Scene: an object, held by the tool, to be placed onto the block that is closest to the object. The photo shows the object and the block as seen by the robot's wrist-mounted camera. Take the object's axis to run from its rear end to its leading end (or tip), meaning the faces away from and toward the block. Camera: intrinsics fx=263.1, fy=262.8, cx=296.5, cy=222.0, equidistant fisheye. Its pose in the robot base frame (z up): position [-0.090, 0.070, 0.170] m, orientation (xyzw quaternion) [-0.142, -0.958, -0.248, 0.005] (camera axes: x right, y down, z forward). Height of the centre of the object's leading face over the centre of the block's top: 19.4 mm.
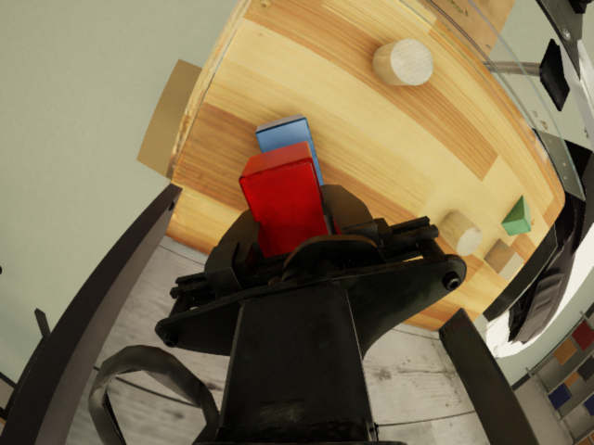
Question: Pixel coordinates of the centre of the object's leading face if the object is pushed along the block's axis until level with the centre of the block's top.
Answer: [292, 190]

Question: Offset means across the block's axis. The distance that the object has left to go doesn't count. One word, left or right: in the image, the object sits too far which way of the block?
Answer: left

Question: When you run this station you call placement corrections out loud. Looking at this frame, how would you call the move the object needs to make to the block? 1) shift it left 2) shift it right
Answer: 2

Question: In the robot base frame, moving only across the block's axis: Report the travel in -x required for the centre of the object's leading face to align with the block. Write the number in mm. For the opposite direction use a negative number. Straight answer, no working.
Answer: 4

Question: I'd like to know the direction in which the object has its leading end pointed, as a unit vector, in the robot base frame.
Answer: [-0.07, -0.02, -1.00]

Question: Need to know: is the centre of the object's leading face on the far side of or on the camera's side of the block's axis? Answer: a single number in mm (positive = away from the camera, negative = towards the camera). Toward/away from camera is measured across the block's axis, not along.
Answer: 9

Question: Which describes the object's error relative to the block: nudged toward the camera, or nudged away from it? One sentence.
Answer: It's nudged away from the camera.

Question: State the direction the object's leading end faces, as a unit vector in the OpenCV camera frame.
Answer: [-0.02, -0.51, 0.86]

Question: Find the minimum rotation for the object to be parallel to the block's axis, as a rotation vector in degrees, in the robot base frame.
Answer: [1, -4, 0]

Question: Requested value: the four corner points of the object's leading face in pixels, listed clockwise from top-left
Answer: [248, 157], [307, 140], [335, 243], [285, 255]

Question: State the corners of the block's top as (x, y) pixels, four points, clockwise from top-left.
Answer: [253, 132], [306, 116], [332, 214], [286, 227]

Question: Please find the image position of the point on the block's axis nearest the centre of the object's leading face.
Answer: [298, 187]

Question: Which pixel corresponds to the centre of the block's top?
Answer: [295, 175]

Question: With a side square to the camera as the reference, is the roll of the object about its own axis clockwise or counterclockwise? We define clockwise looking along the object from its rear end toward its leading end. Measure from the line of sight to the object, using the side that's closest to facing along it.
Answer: counterclockwise

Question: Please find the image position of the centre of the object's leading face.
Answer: [295, 204]

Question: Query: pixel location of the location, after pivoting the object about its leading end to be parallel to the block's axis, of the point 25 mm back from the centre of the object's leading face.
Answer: [299, 228]

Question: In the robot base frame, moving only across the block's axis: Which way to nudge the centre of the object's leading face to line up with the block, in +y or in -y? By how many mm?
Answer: -y, 8 mm

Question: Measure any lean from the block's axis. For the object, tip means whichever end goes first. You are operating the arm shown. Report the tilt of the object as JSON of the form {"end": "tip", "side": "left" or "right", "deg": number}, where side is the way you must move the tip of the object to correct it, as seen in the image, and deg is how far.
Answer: {"end": "tip", "side": "left", "deg": 4}

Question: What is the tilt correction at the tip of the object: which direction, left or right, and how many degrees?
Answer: Left, 4°
